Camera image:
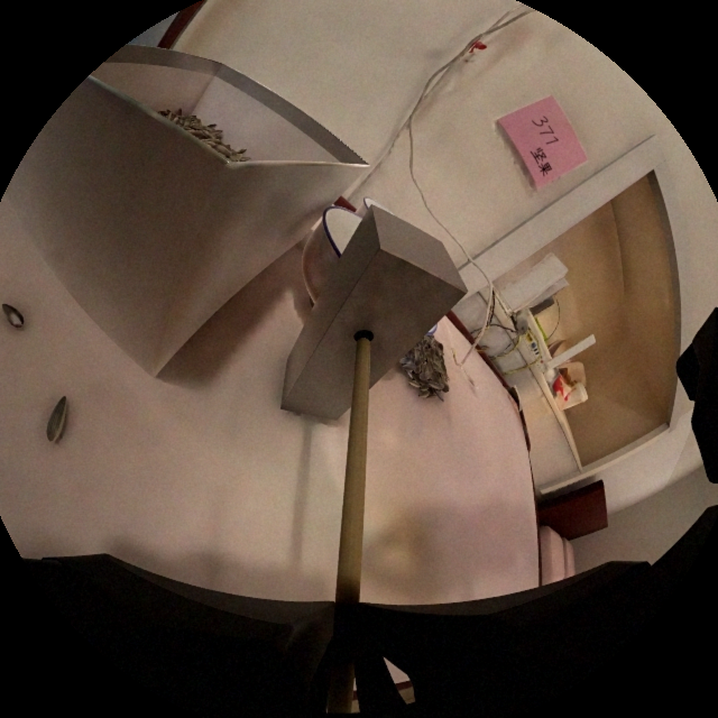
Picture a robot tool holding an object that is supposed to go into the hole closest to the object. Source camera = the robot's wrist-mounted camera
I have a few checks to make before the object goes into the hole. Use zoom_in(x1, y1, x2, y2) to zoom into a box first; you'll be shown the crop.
zoom_in(310, 300, 430, 420)
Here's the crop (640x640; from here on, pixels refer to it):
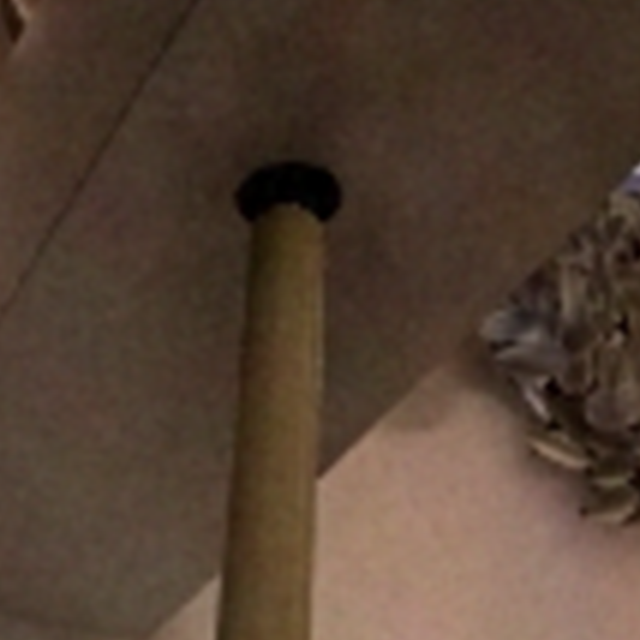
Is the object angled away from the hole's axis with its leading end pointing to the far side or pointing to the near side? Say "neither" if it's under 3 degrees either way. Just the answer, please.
neither
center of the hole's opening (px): x=289, y=198
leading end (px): x=288, y=219
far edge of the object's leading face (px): x=289, y=242
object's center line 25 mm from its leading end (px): x=271, y=508
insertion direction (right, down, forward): [-0.04, -0.80, 0.60]
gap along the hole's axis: 1.6 mm
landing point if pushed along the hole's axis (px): x=287, y=203
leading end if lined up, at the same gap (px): x=290, y=214
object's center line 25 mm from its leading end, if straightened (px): x=305, y=503
